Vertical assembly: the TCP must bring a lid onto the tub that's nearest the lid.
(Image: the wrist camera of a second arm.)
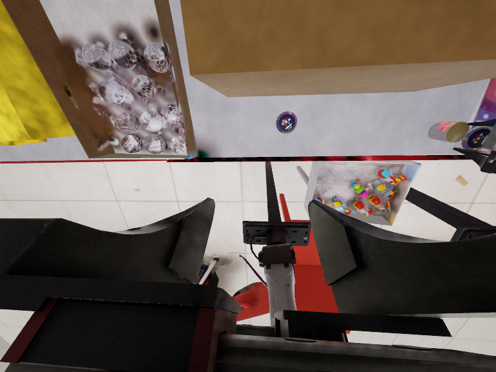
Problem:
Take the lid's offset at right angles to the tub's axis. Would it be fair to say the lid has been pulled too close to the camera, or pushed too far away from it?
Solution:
pushed
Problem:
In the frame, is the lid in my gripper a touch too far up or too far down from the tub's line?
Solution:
down
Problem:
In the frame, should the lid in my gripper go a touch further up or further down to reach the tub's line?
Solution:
up
